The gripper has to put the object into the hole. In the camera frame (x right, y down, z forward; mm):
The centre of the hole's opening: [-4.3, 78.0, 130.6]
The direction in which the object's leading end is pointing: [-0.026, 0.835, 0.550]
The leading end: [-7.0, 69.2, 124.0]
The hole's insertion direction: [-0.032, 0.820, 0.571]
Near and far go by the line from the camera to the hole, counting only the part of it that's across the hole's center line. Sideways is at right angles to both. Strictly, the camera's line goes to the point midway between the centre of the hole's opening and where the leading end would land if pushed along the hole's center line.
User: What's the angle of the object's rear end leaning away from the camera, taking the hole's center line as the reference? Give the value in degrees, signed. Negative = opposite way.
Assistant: 1
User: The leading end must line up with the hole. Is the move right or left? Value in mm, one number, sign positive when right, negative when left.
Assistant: 3
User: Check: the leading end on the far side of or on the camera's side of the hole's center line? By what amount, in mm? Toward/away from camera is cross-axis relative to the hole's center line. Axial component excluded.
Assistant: 0 mm
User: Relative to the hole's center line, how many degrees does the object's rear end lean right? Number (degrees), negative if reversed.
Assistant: 0
